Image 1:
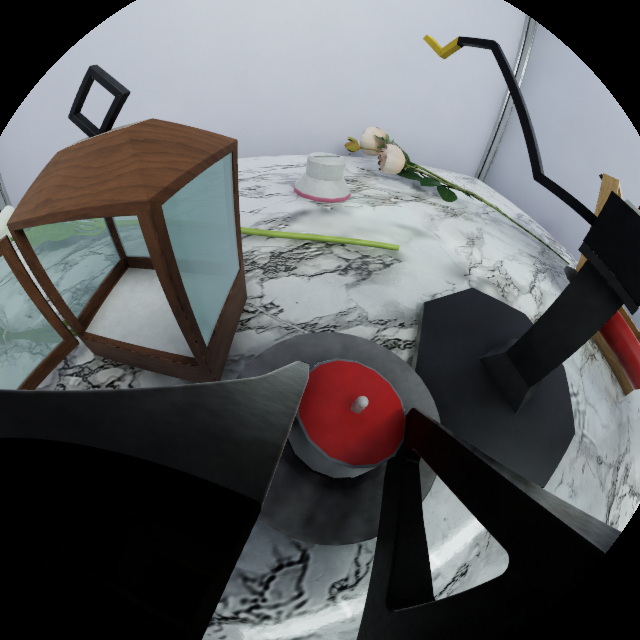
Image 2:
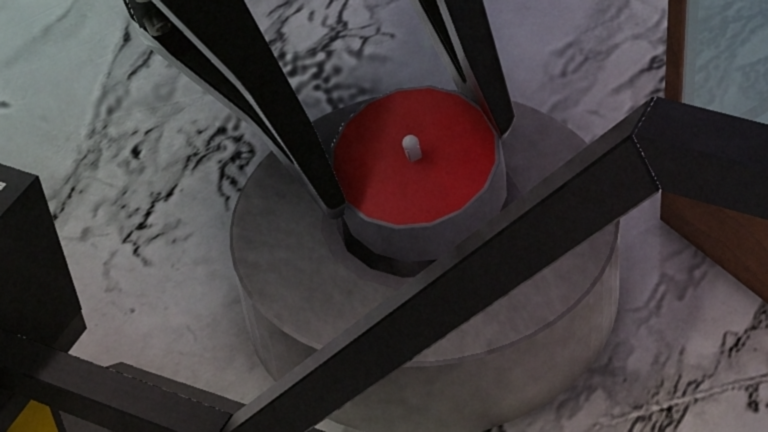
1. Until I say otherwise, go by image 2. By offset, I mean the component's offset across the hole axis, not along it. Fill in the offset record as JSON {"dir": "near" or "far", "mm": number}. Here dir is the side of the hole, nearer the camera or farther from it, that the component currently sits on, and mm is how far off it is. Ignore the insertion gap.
{"dir": "far", "mm": 1.6}

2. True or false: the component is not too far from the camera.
False

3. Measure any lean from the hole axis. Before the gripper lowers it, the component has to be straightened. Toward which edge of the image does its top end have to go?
Right

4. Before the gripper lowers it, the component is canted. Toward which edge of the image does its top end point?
Left

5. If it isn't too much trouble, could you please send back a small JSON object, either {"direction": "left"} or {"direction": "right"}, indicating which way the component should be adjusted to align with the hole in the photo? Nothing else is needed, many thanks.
{"direction": "left"}

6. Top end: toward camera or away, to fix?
away
